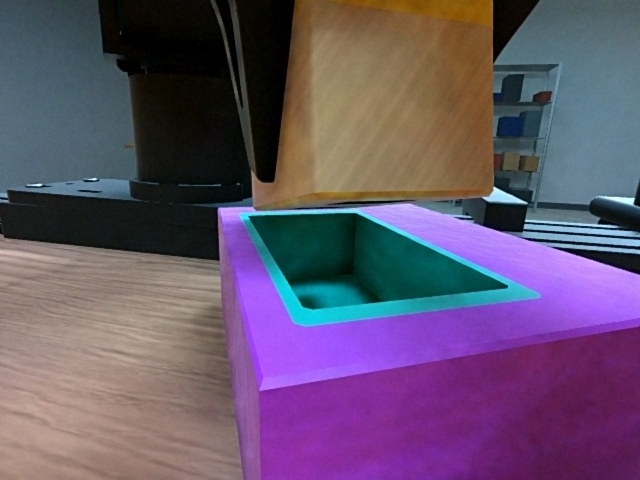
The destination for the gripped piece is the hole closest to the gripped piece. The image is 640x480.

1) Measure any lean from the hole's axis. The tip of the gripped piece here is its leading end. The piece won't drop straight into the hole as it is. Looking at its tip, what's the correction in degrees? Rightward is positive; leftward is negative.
-4°

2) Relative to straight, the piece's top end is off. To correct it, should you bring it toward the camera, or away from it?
toward

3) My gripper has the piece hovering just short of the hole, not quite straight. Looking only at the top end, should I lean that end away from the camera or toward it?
Toward the camera.

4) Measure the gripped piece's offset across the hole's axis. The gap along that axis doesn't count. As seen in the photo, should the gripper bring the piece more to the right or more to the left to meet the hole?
It should bring it more to the right.

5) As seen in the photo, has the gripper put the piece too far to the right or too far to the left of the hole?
It has put it too far to the left.

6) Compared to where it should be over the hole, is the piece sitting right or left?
left
